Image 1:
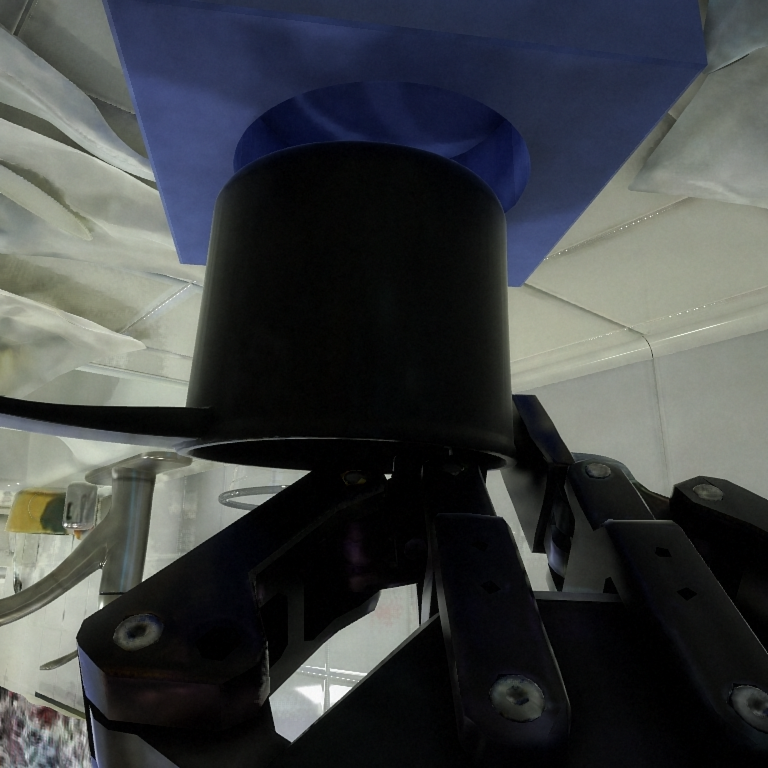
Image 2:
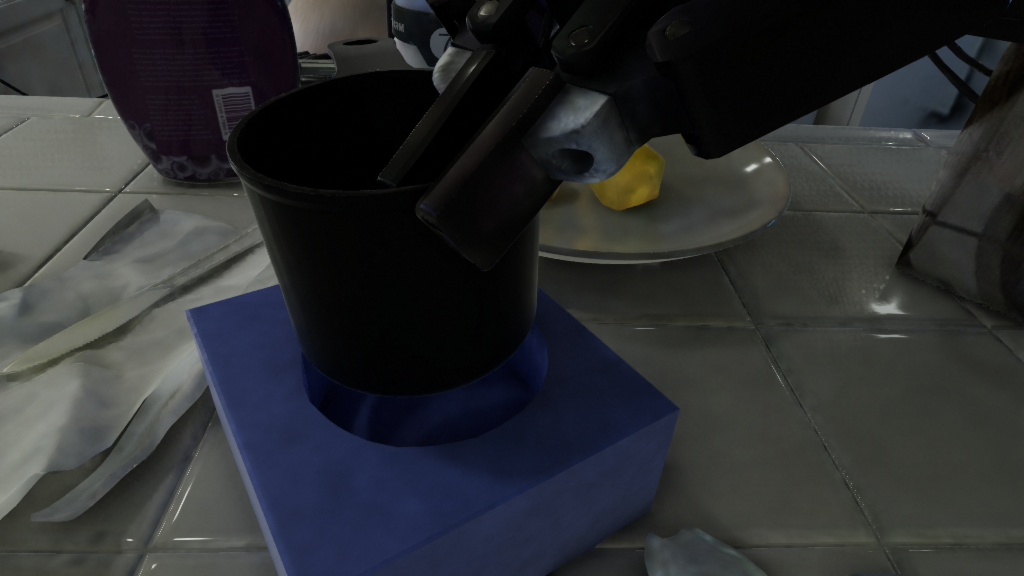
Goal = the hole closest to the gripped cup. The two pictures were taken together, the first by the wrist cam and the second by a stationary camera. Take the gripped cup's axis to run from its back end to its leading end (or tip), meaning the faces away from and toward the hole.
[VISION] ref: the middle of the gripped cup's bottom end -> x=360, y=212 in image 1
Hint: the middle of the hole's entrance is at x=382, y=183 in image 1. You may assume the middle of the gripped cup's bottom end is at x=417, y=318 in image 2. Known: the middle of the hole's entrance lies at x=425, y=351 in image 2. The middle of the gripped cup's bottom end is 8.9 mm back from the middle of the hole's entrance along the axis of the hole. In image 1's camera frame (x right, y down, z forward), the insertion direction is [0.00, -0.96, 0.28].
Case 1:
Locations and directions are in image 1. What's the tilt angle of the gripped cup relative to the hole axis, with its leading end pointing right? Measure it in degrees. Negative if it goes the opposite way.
0.8

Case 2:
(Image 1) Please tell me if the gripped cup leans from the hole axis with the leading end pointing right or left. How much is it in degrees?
right, 0.8 deg

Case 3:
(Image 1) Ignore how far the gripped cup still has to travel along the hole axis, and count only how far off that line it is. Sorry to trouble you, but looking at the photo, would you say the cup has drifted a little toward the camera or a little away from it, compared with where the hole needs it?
toward

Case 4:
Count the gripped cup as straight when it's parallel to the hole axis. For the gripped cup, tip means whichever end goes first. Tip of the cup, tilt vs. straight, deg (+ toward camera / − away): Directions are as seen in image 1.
3.4°

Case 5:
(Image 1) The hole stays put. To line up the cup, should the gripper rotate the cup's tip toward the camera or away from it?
Rotate the tip 3.4° away from the camera.

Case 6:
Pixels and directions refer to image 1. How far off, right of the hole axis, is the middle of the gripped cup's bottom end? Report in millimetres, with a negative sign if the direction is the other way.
-5

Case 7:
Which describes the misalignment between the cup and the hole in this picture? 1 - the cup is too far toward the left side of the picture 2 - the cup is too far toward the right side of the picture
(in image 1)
1
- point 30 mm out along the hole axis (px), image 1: x=381, y=292
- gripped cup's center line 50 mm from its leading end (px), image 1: x=354, y=409
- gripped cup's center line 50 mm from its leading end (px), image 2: x=398, y=165
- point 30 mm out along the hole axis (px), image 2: x=422, y=268
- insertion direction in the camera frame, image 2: [-0.05, 0.82, 0.58]
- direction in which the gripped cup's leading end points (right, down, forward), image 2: [0.01, 0.80, 0.60]
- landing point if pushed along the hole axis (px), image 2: x=418, y=340
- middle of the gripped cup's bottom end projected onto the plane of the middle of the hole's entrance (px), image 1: x=361, y=180

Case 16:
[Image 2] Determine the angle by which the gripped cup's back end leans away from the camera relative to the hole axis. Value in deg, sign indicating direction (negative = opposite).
-1.2
